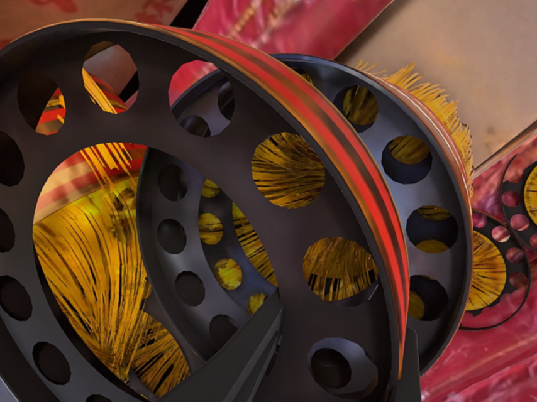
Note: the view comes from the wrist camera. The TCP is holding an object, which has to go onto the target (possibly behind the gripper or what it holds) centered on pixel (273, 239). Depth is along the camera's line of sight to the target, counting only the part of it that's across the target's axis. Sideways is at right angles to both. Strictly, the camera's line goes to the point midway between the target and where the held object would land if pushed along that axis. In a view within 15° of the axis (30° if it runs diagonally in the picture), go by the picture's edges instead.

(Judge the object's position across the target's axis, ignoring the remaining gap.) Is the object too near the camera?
No

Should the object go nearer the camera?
Yes

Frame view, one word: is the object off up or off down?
up

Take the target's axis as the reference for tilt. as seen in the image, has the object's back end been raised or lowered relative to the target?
it's been lowered.

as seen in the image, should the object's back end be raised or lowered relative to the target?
it should be raised.
